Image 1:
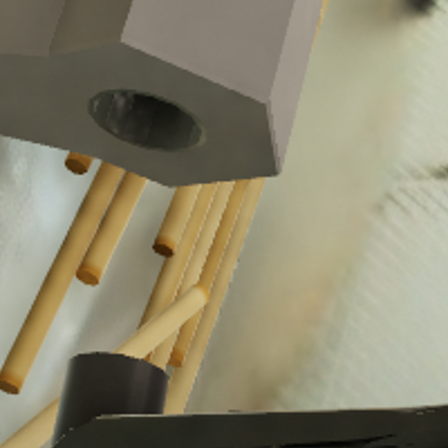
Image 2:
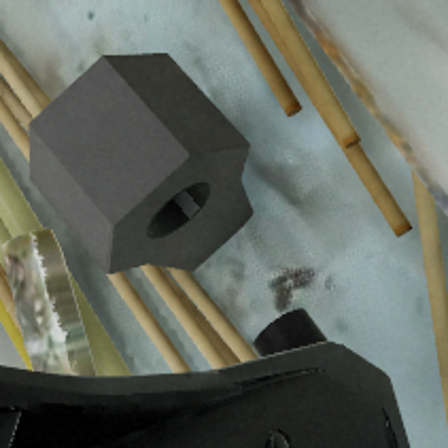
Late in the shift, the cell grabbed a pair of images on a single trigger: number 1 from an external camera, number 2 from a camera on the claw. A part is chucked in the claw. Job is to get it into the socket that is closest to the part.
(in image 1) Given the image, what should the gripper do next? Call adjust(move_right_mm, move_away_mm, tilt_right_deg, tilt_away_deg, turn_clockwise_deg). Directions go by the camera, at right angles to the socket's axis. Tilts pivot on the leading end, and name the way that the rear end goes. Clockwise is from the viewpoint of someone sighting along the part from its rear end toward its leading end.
adjust(-4.5, 1.0, -5, 5, 0)
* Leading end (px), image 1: (118, 372)
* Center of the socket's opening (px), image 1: (147, 122)
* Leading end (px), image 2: (280, 330)
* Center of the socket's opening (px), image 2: (179, 210)
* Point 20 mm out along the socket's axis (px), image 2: (252, 296)
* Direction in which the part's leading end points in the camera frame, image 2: [-0.54, -0.72, 0.44]
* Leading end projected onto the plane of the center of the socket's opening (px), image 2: (172, 203)
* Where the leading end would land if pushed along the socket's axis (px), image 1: (187, 129)
